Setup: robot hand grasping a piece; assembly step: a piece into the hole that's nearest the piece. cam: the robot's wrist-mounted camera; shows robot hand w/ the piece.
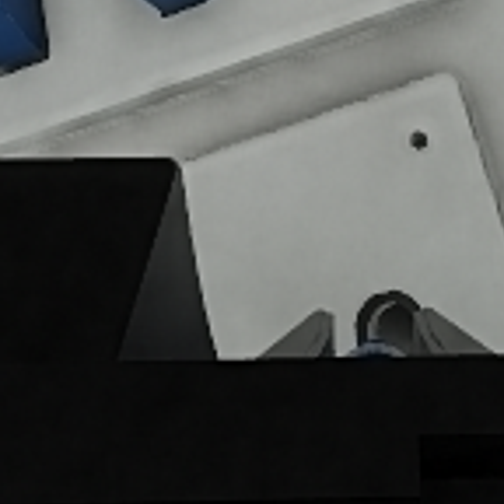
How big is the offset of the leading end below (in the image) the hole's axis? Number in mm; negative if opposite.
5.0

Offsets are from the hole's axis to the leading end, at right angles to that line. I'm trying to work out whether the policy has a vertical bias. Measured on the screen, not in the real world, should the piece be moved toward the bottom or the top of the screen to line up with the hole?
Top

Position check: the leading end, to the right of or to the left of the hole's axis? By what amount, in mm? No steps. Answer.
1.4 mm right

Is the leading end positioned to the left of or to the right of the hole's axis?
right
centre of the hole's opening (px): x=391, y=330
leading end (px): x=373, y=368
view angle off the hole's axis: 9°
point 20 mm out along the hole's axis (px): x=371, y=331

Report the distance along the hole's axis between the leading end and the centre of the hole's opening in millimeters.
Hard to tell when looking along the axis: about 23 to 45 mm. A look from the side would help.
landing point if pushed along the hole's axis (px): x=398, y=363
